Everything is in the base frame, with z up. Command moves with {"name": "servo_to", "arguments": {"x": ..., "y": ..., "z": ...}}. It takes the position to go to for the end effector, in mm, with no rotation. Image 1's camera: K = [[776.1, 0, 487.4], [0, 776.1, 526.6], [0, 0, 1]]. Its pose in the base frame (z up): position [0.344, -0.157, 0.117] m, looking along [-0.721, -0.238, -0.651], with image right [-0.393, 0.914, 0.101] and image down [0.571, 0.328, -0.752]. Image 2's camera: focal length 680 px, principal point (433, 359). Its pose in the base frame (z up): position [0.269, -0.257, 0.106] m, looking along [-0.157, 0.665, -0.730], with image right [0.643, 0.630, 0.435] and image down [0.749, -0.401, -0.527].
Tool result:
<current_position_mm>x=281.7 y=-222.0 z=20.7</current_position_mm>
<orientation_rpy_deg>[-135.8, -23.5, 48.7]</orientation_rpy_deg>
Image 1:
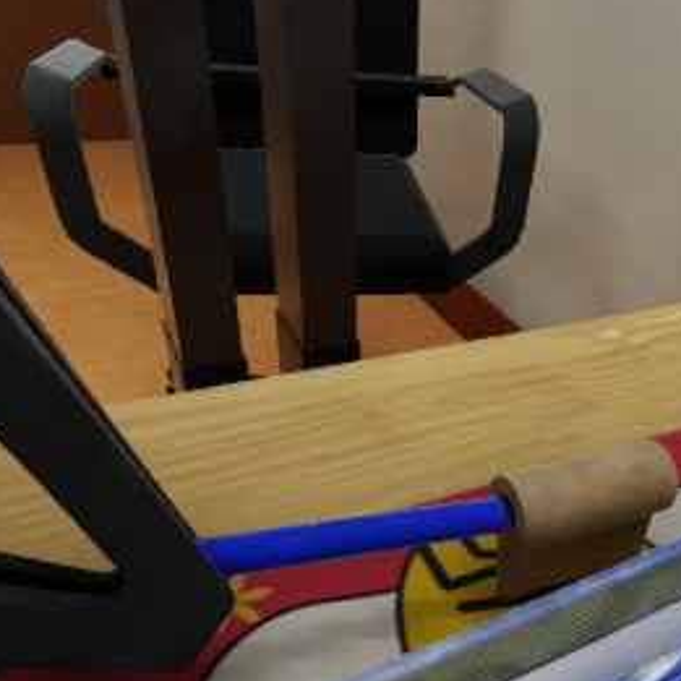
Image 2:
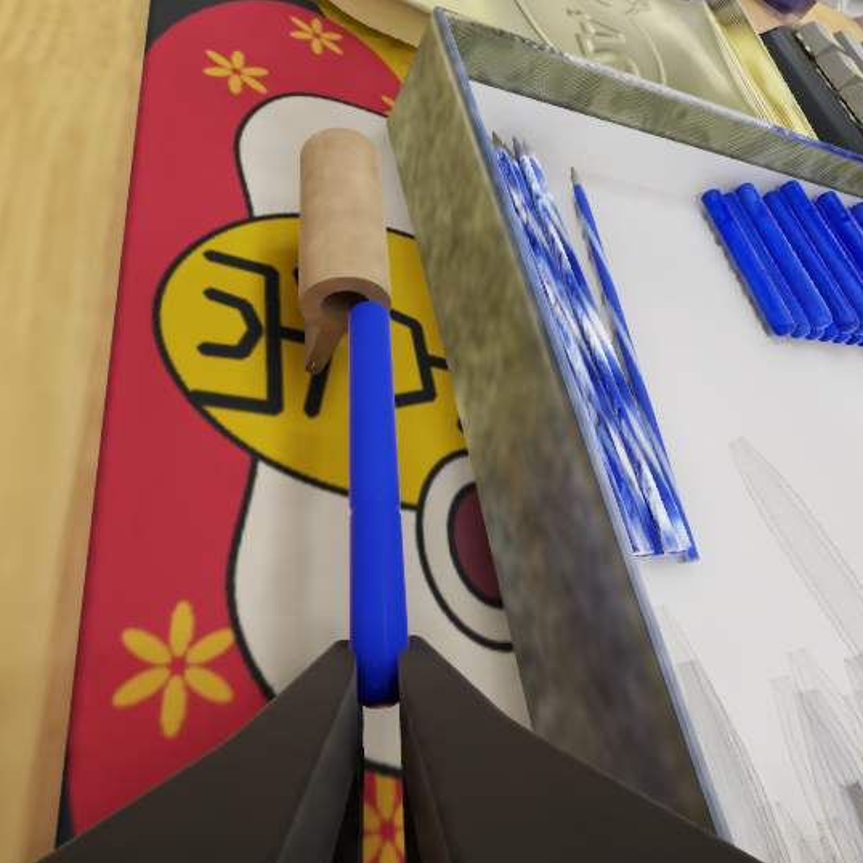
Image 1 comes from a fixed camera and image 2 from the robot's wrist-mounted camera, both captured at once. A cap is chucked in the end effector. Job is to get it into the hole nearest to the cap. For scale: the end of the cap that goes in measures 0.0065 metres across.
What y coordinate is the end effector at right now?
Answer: -222.0

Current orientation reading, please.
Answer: [-135.8, -23.5, 48.7]

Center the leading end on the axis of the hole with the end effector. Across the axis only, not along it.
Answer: {"name": "servo_to", "arguments": {"x": 280.0, "y": -224.0, "z": 17.7}}
